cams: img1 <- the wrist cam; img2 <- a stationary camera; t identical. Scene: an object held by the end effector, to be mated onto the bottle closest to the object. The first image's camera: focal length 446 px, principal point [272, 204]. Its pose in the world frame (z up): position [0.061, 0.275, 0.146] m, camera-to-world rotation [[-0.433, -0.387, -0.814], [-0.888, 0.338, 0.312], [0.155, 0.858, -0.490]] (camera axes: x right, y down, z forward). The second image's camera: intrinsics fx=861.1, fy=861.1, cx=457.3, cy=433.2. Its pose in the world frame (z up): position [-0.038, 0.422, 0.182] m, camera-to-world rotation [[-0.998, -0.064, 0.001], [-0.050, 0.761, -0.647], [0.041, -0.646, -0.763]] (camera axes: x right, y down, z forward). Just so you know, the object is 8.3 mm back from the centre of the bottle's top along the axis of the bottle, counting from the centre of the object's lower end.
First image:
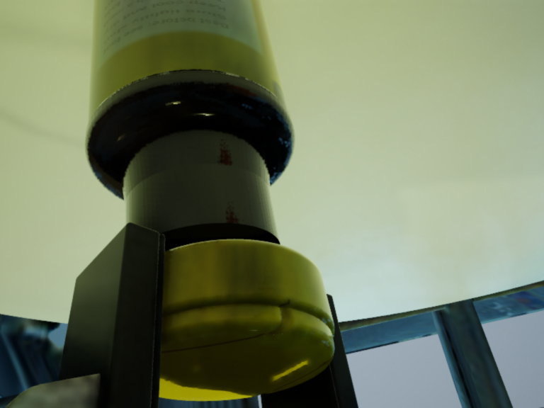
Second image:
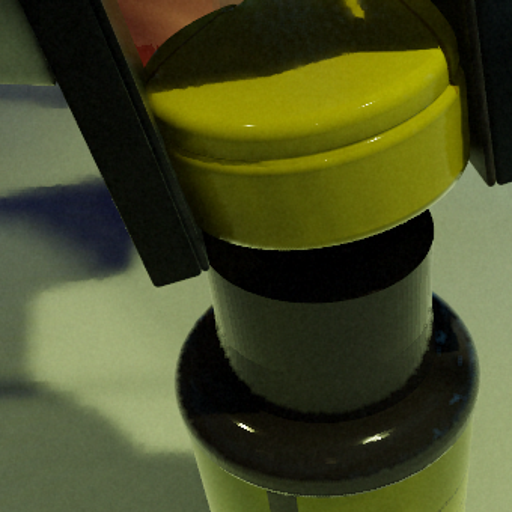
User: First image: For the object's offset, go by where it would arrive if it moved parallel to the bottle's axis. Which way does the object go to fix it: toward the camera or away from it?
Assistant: Away from the camera, 0.8 mm.
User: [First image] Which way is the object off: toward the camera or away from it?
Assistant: Toward the camera, 0.8 mm.
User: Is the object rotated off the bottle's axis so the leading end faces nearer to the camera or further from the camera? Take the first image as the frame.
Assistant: Further
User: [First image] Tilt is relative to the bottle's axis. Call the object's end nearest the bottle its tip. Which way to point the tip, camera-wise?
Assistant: Toward the camera.
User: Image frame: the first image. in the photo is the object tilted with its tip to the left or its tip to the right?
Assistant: right
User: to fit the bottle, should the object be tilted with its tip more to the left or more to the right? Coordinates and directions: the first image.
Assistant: left
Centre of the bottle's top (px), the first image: [205, 260]
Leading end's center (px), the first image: [225, 293]
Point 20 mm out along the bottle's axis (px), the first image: [214, 354]
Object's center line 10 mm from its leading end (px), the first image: [228, 340]
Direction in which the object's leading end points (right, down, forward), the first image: [-0.11, -0.78, 0.61]
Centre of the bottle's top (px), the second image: [318, 225]
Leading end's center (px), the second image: [324, 160]
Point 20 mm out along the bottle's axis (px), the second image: [304, 91]
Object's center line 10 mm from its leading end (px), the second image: [307, 90]
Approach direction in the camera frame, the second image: [-0.04, 0.65, 0.76]
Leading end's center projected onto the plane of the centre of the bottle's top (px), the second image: [329, 211]
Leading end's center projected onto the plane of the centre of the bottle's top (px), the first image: [221, 256]
